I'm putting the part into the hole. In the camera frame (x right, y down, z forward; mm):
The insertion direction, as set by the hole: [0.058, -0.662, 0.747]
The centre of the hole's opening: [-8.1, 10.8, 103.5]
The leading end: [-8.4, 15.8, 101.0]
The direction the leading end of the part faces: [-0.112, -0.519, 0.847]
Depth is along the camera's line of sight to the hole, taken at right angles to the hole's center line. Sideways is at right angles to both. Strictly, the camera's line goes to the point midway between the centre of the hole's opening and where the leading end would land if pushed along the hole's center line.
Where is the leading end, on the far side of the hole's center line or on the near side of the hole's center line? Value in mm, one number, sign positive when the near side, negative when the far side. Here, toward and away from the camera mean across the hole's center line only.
-2.0
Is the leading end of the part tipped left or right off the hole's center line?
Left
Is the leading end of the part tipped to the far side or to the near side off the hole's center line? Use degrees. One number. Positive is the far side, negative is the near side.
11.5
